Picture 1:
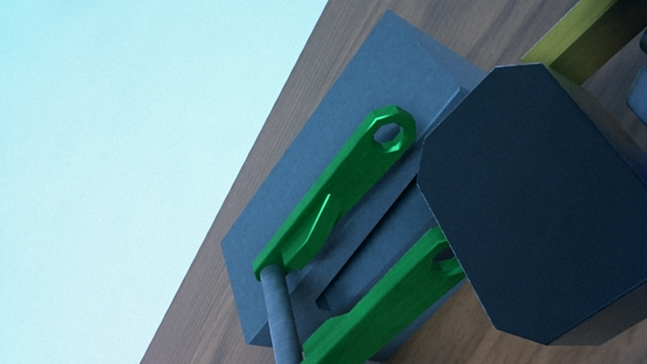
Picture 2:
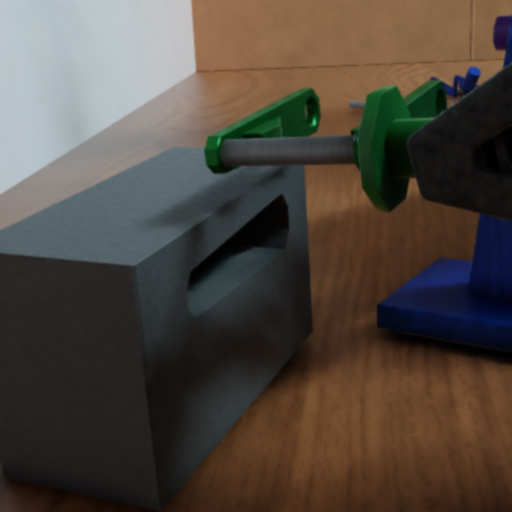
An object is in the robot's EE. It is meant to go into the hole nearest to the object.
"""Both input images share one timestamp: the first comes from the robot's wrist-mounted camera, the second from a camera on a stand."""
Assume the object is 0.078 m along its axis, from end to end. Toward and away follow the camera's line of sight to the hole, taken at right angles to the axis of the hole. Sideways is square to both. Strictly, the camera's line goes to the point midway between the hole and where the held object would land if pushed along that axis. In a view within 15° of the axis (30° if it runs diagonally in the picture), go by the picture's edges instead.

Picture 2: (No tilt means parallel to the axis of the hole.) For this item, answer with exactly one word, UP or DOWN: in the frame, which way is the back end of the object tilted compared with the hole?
UP

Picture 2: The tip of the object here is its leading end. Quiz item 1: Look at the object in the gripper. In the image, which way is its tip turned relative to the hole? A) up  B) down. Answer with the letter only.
B

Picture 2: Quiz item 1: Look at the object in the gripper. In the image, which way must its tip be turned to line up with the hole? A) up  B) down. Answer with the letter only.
A

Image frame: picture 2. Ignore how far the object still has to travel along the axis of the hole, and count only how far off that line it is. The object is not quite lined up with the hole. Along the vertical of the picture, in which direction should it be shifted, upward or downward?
Downward

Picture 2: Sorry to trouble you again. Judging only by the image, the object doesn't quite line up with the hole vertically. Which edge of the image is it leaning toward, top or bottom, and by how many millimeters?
Top, 36 mm

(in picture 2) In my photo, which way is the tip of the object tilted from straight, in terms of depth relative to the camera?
Away from the camera

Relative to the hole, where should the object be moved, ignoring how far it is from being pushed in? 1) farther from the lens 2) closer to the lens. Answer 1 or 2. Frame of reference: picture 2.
1

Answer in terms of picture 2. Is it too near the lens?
Yes
